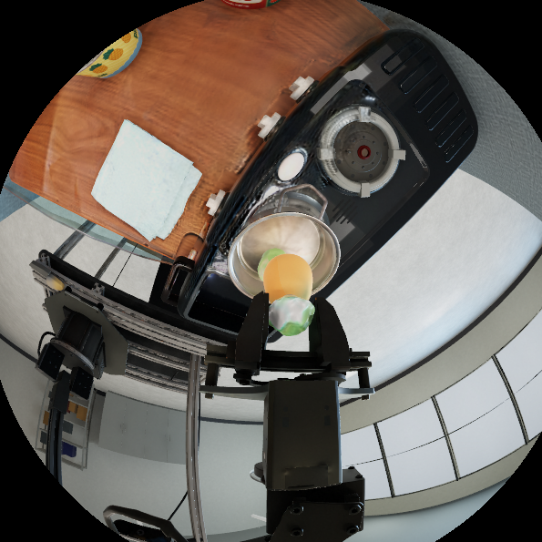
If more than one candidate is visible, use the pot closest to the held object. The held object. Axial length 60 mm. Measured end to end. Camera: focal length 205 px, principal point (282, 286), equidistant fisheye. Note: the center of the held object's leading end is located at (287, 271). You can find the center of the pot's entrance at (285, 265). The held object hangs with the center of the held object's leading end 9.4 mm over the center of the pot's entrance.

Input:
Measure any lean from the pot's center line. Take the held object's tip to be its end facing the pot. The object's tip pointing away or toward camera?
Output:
away
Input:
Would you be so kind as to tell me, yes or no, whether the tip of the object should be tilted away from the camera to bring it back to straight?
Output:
No
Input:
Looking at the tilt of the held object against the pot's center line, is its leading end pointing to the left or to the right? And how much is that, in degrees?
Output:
Right, 6°
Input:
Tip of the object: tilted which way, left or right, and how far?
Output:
6° to the right
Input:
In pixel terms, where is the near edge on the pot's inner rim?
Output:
(273, 216)
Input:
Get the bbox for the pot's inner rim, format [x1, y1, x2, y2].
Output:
[230, 215, 337, 302]
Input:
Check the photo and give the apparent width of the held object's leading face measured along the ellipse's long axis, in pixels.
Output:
44 px
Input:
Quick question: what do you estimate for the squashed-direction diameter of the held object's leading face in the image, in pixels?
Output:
36 px
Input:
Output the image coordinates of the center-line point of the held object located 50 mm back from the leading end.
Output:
(290, 317)
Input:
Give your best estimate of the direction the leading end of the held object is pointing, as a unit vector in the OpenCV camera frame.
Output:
[-0.02, -0.65, 0.76]
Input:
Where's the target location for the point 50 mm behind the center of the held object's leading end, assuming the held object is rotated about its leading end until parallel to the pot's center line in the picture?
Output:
(298, 320)
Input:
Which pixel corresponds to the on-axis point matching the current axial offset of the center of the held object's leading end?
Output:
(287, 272)
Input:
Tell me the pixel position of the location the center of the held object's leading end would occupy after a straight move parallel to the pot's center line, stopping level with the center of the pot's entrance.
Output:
(285, 264)
